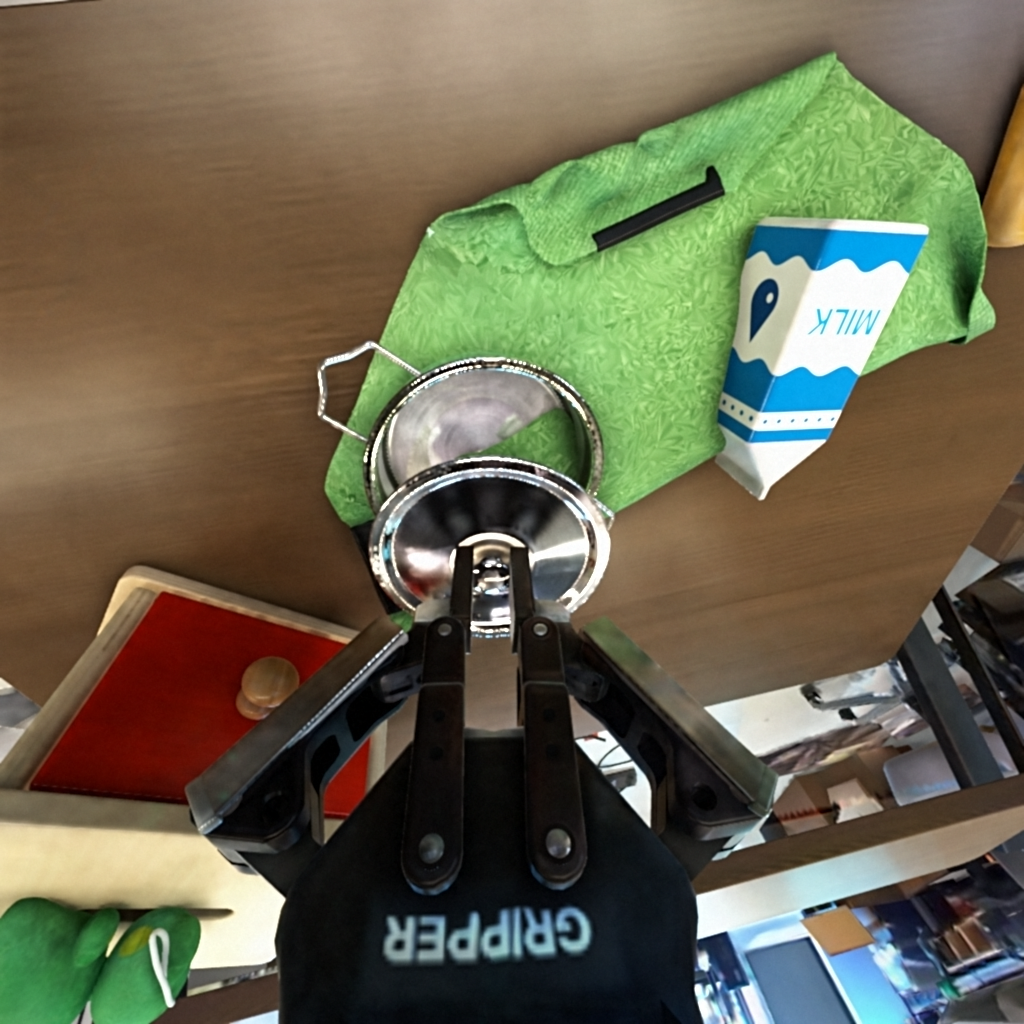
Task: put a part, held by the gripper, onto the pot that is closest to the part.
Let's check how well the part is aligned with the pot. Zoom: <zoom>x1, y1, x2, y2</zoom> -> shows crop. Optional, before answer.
<zoom>180, 160, 690, 670</zoom>
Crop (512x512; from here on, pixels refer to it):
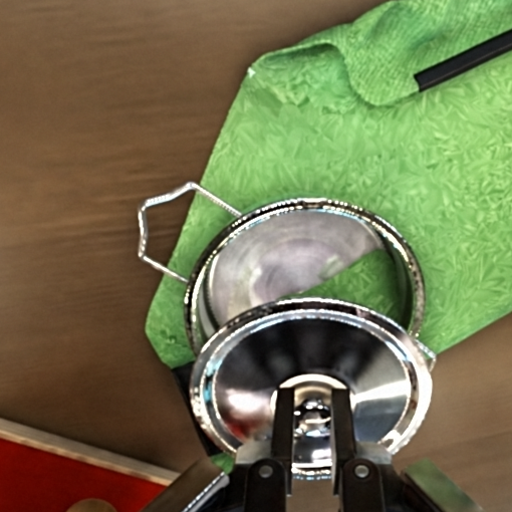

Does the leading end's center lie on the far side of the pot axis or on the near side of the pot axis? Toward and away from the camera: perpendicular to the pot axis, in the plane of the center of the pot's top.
Far side

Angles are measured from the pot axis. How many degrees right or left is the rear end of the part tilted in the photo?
8° left.

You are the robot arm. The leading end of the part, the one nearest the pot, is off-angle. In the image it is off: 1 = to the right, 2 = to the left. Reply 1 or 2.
1
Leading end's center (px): (312, 399)
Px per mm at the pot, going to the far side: 2.1
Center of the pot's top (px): (310, 321)
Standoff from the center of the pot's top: 12.9 mm
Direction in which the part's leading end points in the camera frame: [-0.04, -0.60, 0.80]
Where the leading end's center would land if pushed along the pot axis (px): (308, 380)
